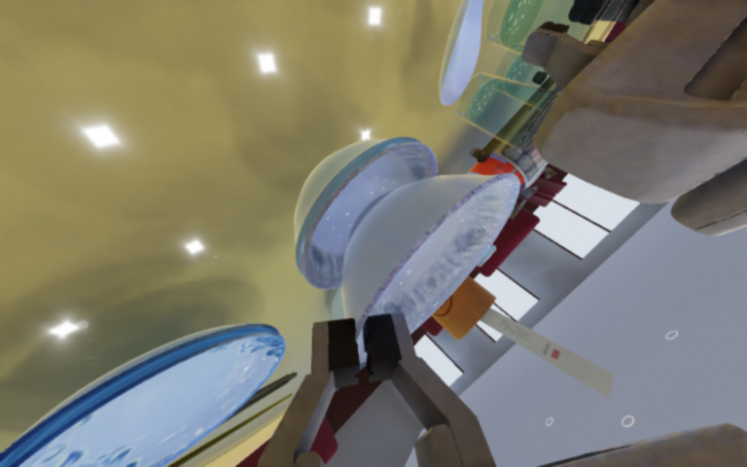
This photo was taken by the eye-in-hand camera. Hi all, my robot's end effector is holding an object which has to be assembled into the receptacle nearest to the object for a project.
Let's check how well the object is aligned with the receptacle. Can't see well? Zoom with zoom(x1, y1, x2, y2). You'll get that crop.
zoom(170, 30, 470, 330)
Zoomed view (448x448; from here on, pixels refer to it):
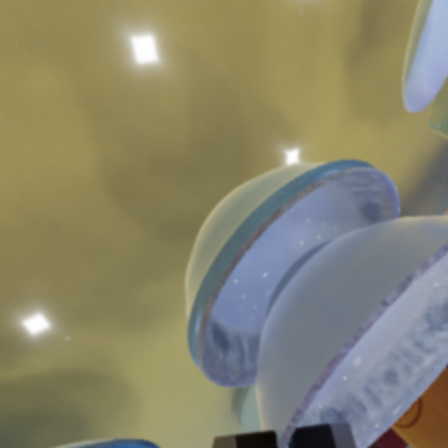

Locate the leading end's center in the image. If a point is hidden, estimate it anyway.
(315, 293)

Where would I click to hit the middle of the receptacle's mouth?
(314, 292)

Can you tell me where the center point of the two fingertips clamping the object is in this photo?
(281, 435)

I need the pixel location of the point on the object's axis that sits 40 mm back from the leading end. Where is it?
(390, 357)

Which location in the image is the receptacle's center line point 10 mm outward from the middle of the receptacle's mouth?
(329, 306)

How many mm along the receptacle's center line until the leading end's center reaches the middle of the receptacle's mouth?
5.9 mm

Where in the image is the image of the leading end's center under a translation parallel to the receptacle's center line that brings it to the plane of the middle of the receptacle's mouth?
(305, 285)

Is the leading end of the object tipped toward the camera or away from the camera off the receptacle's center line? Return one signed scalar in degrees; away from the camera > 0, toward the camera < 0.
6

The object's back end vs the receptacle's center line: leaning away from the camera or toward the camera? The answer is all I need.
Toward

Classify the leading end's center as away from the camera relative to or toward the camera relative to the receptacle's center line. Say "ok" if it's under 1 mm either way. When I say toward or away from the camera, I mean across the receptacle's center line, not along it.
Toward

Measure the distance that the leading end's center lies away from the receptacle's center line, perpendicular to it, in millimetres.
11.2 mm
